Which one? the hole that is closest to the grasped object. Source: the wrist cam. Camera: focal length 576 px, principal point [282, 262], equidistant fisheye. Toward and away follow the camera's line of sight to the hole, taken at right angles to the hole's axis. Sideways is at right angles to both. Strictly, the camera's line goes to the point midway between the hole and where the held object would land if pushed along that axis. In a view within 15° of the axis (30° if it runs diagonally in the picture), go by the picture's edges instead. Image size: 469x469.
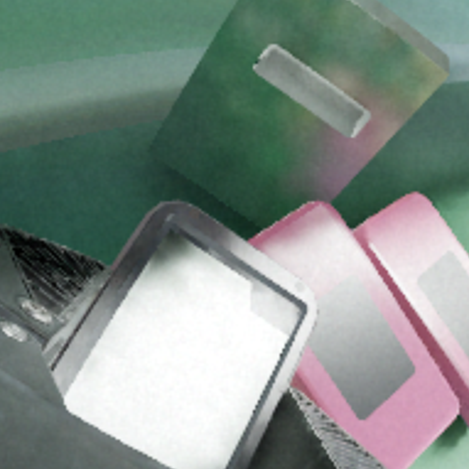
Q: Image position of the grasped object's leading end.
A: [242, 249]
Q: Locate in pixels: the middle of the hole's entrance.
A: [312, 91]
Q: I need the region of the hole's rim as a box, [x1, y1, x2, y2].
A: [251, 40, 373, 140]
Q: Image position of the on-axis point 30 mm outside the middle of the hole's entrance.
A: [297, 120]
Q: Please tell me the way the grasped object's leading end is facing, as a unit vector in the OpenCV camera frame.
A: [0.40, -0.77, 0.50]
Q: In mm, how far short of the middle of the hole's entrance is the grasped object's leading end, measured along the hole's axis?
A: Hard to tell at this size: about 110 to 137 mm. A closer look would settle it.
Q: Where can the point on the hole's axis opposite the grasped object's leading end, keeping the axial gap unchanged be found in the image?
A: [232, 251]
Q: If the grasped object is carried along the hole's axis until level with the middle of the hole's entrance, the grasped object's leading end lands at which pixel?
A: [318, 90]
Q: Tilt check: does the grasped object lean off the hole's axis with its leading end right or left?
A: right
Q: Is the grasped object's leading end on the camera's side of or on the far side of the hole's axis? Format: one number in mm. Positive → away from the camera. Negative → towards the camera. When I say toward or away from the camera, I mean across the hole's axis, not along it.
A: -1.9
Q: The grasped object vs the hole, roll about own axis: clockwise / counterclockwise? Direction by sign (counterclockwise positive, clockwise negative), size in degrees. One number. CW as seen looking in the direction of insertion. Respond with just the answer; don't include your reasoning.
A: -1
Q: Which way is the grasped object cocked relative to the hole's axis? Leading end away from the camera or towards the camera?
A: towards
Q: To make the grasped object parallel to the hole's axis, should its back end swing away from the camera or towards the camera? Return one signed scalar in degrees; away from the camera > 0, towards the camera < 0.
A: -18
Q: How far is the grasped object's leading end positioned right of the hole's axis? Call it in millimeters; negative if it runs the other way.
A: 2.2
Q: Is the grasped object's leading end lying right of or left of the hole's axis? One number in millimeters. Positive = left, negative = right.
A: -2.2
